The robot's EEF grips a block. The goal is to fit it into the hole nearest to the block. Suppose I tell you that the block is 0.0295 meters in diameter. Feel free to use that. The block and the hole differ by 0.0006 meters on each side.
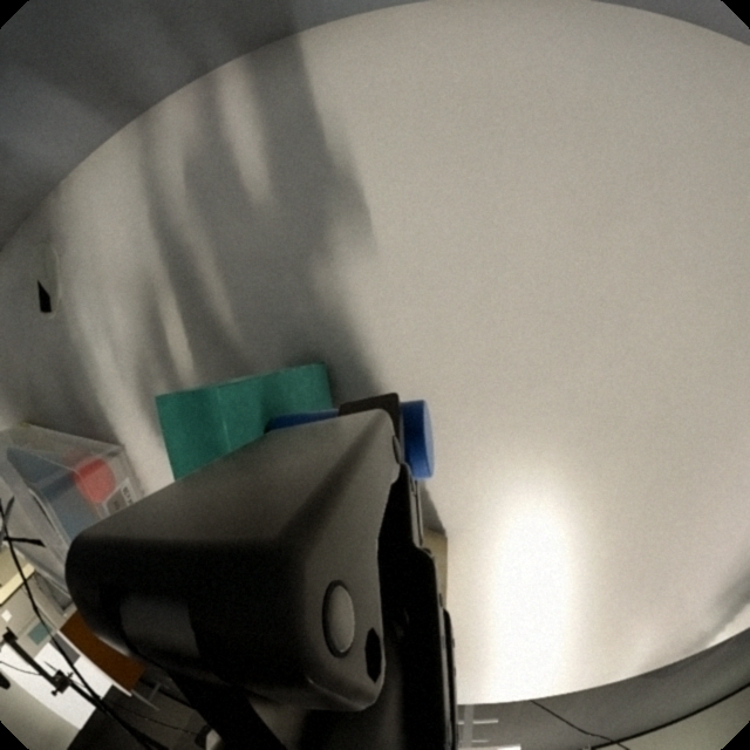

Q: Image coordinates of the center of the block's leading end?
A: (284, 449)
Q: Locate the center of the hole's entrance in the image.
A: (281, 450)
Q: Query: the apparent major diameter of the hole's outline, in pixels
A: 71
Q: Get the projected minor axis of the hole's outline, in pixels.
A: 36
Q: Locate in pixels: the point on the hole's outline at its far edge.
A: (298, 449)
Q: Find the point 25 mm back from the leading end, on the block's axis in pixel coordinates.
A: (340, 446)
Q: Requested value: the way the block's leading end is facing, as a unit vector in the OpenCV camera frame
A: [-0.96, 0.13, 0.24]
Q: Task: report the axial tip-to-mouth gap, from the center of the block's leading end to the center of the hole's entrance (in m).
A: 0.003
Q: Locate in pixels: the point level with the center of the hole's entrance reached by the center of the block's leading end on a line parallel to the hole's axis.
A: (279, 450)
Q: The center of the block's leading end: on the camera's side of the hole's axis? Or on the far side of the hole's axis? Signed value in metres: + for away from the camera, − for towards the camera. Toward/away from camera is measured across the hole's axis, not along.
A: -0.002
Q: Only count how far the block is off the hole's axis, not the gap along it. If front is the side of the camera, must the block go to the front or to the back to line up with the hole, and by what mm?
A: To the back, 2 mm.
